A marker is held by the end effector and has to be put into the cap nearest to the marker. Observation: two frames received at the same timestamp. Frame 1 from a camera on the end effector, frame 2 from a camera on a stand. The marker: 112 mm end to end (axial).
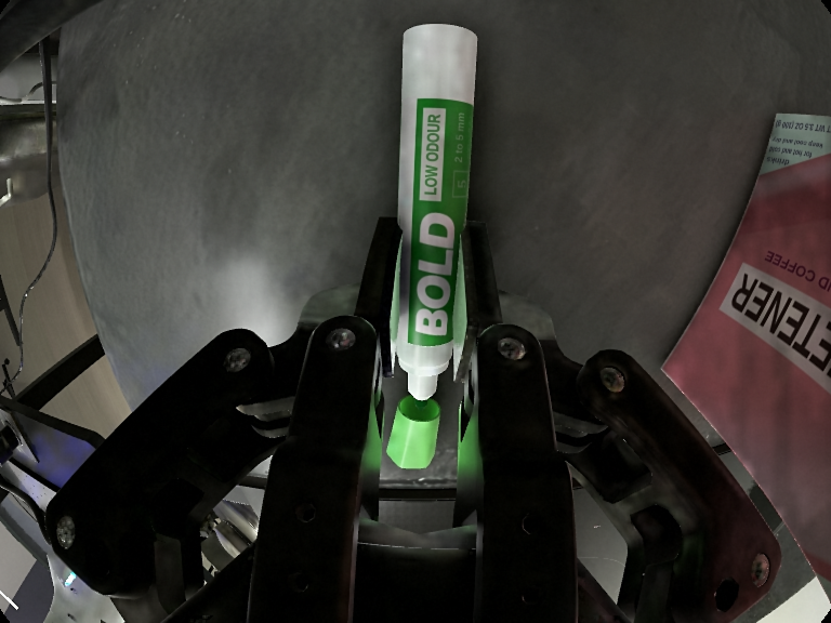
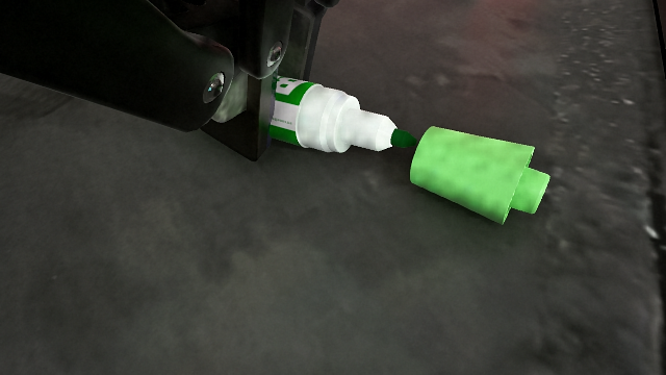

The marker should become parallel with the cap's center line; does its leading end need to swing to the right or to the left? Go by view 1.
left

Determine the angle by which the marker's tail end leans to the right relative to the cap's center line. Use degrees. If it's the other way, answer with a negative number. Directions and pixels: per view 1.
-5.6

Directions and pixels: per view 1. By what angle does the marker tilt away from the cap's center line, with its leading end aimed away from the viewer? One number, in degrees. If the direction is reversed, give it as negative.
1.3

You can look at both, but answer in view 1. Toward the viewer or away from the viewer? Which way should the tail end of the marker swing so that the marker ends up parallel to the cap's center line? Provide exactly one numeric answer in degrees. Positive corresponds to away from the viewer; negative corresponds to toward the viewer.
1.3

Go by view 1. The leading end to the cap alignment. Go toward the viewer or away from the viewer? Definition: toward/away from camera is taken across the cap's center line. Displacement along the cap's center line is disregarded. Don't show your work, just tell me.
away

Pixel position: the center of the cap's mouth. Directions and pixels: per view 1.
(419, 407)

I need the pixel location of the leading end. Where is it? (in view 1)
(420, 409)

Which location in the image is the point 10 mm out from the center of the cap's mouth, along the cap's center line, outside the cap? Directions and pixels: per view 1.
(423, 384)

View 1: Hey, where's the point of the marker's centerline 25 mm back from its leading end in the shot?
(424, 345)

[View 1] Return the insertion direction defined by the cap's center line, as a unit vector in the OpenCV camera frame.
[-0.14, 0.90, 0.40]

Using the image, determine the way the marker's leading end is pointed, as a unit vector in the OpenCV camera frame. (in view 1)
[-0.04, 0.91, 0.42]

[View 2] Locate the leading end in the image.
(416, 142)

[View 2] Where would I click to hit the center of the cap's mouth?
(423, 155)

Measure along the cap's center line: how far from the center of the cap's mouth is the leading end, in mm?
2.1 mm

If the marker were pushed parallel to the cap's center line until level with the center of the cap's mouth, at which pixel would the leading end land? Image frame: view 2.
(424, 145)

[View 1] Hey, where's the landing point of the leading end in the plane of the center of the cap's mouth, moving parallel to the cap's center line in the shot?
(419, 414)
